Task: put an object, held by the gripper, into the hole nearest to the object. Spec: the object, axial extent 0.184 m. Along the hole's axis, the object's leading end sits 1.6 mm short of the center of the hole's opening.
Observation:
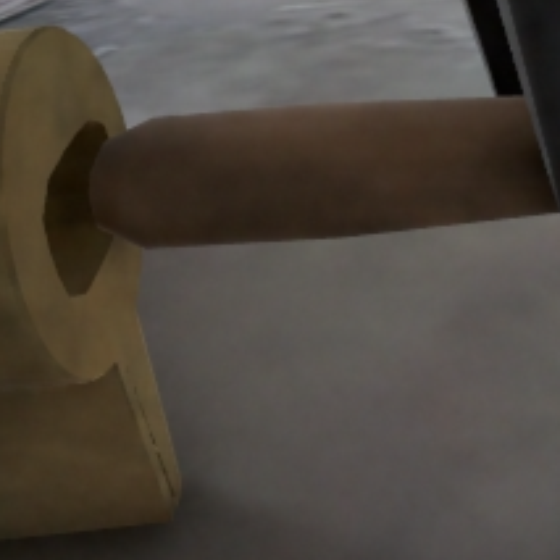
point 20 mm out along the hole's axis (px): (248, 186)
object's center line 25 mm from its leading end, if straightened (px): (300, 163)
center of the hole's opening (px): (88, 202)
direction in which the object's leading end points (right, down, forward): [-0.99, 0.07, -0.11]
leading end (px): (103, 182)

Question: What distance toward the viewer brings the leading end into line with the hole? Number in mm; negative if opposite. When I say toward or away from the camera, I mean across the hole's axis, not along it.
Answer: 2
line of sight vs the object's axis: 75.7°

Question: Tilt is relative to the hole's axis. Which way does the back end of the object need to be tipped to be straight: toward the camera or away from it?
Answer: The back end needs to be tipped toward the camera.

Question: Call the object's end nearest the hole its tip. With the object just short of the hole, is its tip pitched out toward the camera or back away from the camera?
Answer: Out toward the camera
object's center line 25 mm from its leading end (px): (301, 169)
